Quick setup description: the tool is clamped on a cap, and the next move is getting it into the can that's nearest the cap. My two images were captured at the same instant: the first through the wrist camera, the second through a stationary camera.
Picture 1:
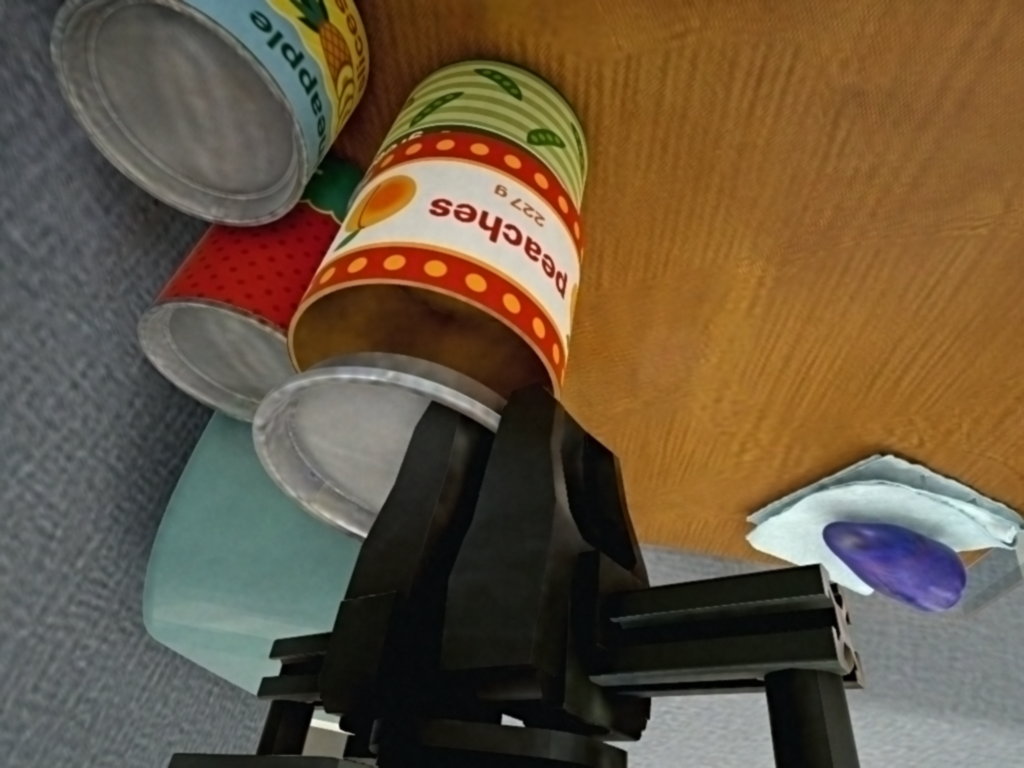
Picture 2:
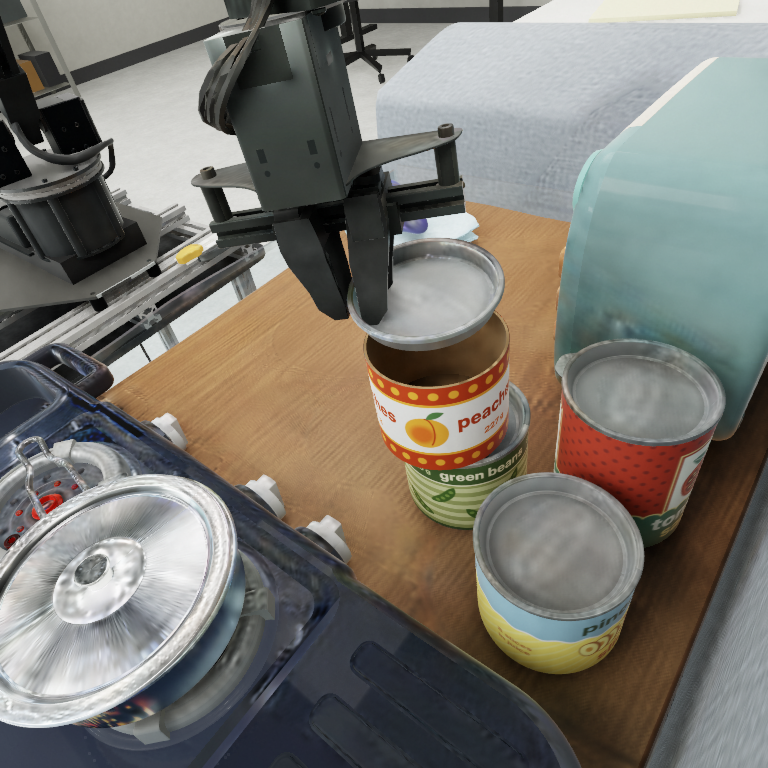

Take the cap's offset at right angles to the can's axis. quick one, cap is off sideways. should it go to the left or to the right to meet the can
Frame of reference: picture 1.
to the left

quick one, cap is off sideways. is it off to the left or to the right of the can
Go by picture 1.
to the right

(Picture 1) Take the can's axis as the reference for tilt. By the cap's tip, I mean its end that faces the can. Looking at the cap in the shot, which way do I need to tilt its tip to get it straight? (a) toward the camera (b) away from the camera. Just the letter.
a

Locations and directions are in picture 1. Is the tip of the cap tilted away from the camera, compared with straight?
Yes

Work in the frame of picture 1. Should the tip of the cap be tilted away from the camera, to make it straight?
No

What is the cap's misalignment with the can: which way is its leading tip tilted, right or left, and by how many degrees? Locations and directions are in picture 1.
Right, 3 degrees
